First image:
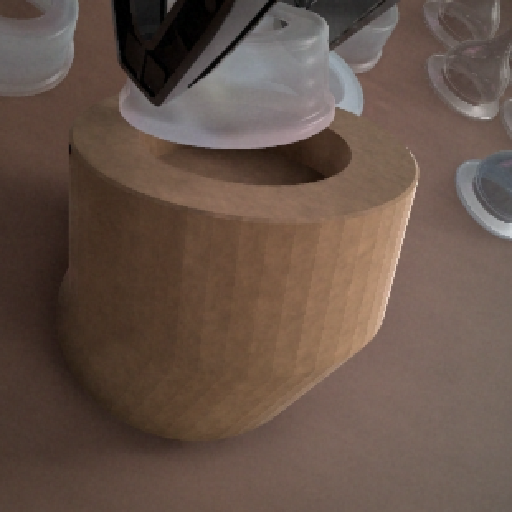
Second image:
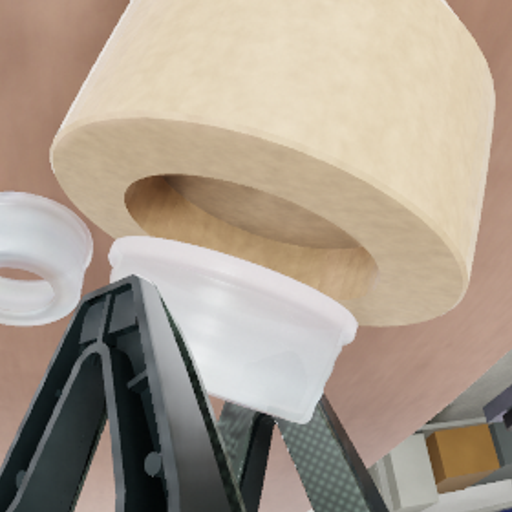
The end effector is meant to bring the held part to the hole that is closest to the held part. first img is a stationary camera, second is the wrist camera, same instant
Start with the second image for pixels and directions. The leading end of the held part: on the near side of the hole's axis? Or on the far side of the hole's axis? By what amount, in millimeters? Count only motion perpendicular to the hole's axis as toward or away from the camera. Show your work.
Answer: The second image: leading end at (233, 288), hole at (248, 246)
The first image: leading end at (227, 107), hole at (245, 139)
Let g be the gap along the axis, d the offset away from the second image's camera, and s the offset to the right in the second image
s ≈ 0.0 mm
In the second image it looks 7.8 mm out along the axis: 0.94 g + 0.34 d = 7.8
In the first image it looks -4.6 mm across the axis (right is positive): -1.0 d + 0.06 s = -4.6
Solving: g = 6.6 mm, d = 4.6 mm
Answer: Far side, 4.6 mm
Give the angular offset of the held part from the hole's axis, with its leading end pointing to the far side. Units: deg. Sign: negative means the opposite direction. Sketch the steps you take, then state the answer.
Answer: If it were straight, the held part would be seen about 75° from end-on
It's seen about 79° from end-on
Its tail end leans 79 - 75 = 4° to the far side, so its leading end points to the near side
Answer: -4
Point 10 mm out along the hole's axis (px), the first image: (251, 94)
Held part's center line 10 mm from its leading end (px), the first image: (228, 59)
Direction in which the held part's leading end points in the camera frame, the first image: [-0.03, 0.85, 0.52]
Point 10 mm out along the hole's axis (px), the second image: (229, 300)
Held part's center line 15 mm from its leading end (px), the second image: (205, 370)
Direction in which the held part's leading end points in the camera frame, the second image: [0.33, -0.90, 0.28]
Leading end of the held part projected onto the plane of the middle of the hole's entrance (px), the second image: (246, 254)
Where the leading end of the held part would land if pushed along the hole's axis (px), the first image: (223, 137)
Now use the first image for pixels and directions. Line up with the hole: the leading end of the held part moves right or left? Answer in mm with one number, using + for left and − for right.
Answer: -4.6
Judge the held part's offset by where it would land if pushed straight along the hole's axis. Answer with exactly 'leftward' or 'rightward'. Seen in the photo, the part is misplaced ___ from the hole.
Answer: leftward
